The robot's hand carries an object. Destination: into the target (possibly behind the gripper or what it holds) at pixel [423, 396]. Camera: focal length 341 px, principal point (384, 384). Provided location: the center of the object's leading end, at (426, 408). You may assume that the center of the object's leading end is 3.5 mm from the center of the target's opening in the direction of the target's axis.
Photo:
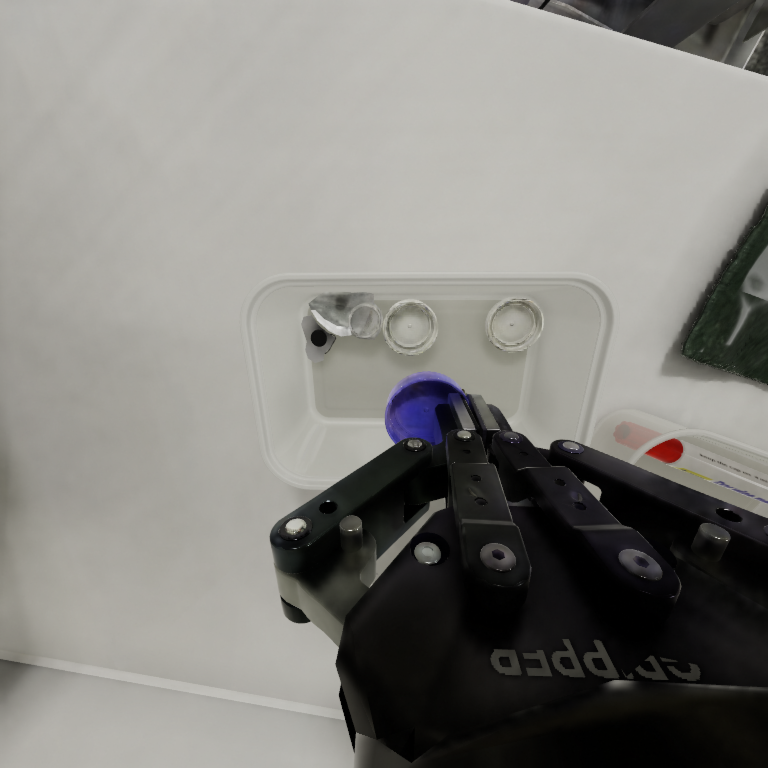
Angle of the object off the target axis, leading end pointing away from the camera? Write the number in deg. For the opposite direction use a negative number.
-0.1
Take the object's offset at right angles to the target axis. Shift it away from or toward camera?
Toward
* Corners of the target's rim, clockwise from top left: (238, 280), (624, 278), (573, 490), (270, 485)
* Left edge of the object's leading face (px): (386, 415)
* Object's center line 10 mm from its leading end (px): (427, 418)
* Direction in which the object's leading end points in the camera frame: [0.03, -0.37, 0.93]
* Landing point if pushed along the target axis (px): (425, 405)
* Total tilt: 0.3°
